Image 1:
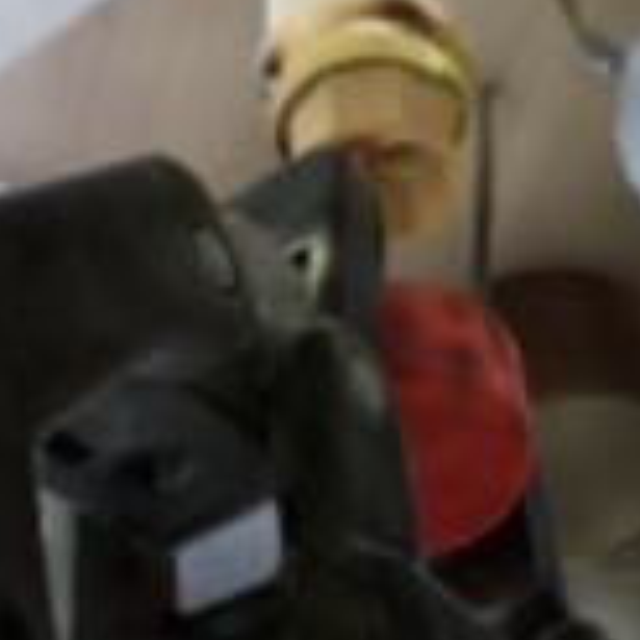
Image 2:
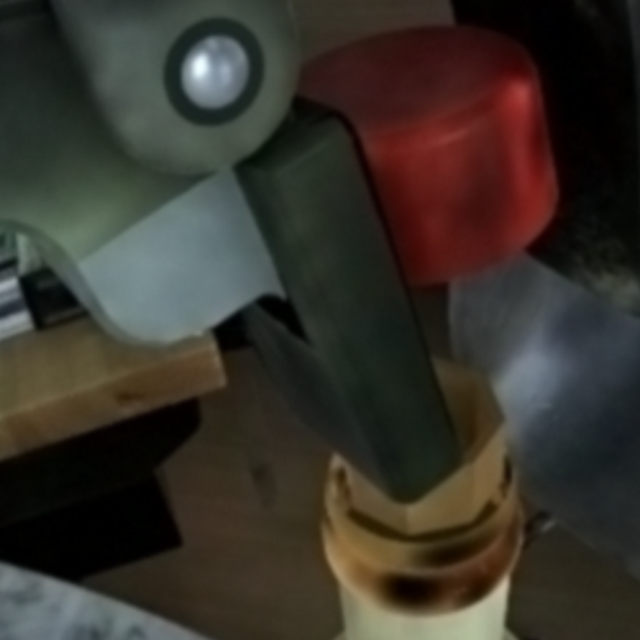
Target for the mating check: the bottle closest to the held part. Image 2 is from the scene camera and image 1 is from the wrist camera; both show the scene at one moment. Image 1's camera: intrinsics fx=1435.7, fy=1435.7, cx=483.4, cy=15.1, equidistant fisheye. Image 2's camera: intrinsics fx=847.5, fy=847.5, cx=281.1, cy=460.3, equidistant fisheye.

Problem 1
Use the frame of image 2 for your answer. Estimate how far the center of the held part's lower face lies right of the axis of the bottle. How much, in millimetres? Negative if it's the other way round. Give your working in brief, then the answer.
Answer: Leading end at (426, 206), bottle at (418, 412)
Gap along the axis ≈ 26.6 mm
Pushed straight on, it lands at (437, 410)
Its miss has a component of 19.1 px right
Scale that way ≈ 8.78 px/mm
Offset = 19.1 / 8.78 = 2.2 mm
Answer: +2.2
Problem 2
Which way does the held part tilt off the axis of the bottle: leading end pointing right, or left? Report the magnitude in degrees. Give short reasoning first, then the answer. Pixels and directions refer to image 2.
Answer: Leading end at (426, 206)
10 mm back along its center line: (401, 113)
If it were straight, that would be at (419, 109)
The difference has a component of 18.3 px left
At about 11.51 px/mm, that's 18.3 / 11.51 = 1.6 mm
Its back end leans asin(1.6 / 10) = 9° that way, so its leading end points right
Answer: 9° right
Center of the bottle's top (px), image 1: (378, 187)
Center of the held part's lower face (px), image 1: (395, 379)
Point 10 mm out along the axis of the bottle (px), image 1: (384, 249)
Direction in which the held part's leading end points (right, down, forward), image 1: [-0.11, -0.42, 0.90]
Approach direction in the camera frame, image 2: [0.16, 0.67, 0.72]
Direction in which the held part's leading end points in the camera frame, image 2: [0.32, 0.64, 0.71]
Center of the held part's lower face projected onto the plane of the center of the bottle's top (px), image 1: (378, 202)
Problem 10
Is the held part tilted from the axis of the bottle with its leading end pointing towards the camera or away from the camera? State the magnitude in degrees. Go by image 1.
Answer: 9° away
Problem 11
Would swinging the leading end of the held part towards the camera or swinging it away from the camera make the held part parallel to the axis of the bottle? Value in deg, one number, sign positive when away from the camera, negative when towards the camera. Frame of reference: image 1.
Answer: -9
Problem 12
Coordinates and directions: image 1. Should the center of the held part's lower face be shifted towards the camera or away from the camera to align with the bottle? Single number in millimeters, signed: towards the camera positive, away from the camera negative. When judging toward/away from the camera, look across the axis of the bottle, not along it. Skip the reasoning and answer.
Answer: +2.2
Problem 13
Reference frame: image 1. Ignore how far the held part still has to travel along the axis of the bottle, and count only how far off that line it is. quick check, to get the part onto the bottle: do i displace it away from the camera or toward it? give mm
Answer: toward the camera, 2.2 mm
